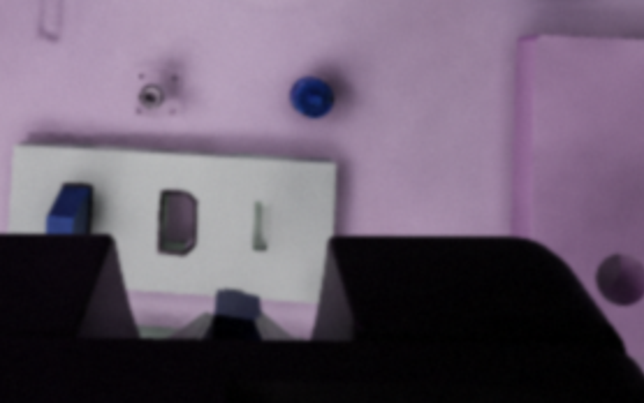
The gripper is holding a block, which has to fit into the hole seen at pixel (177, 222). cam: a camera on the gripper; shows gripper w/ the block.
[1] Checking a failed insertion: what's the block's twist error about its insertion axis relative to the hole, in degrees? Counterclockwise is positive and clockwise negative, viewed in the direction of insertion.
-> -5°
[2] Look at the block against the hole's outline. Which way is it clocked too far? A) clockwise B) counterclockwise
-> A
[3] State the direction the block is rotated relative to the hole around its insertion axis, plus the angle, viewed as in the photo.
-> clockwise, 5°
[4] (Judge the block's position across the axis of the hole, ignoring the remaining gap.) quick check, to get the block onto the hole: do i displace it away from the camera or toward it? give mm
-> toward the camera, 13.6 mm
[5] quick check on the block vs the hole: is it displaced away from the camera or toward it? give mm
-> away from the camera, 13.6 mm
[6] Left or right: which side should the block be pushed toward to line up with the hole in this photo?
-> left
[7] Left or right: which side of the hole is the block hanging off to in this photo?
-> right
